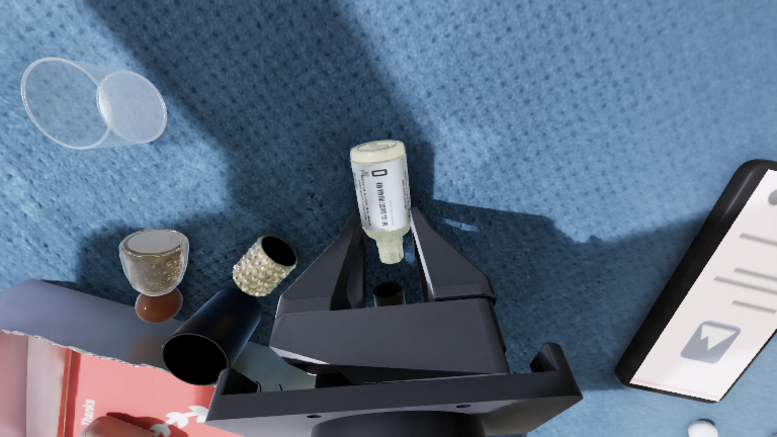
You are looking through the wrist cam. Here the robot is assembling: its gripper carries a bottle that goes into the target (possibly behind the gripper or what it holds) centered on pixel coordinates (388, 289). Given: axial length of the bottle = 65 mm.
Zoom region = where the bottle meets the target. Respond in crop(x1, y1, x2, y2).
crop(310, 150, 480, 320)
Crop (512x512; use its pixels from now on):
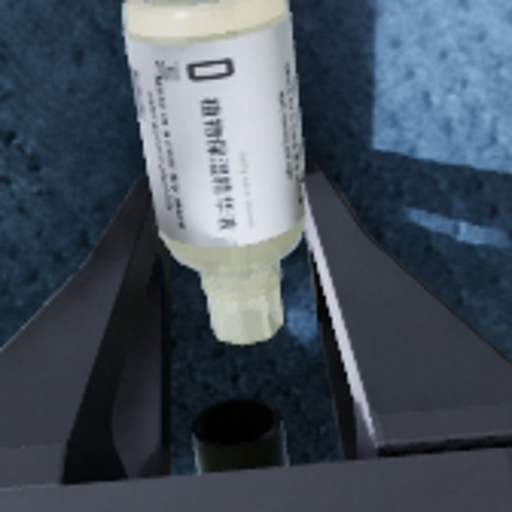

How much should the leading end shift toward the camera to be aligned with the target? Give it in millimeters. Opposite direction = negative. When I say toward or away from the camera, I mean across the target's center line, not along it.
+2

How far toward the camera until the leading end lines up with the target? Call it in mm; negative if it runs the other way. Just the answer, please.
+2

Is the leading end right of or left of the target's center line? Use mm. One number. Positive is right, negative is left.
+5

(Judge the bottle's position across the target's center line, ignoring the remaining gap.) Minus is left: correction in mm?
-5 mm

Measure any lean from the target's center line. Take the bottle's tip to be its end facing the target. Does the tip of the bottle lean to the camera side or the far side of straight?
It leans to the far side, by 7°.

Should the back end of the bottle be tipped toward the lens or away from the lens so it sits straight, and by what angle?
Away from the lens, 7°

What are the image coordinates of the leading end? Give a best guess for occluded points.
[247, 324]

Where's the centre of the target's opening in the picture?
[236, 421]

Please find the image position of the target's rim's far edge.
[234, 402]

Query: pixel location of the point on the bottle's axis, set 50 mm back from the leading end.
[213, 74]

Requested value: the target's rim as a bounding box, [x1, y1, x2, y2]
[198, 401, 275, 444]

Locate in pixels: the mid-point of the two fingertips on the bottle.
[231, 189]

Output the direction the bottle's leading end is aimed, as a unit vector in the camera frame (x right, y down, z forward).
[0.12, 0.90, 0.42]

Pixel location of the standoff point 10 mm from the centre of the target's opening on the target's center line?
[230, 376]

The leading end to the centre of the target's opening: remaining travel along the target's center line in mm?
20 mm

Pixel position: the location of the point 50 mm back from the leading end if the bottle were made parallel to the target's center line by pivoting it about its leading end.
[214, 66]

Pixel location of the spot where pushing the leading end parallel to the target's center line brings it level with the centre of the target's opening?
[258, 414]
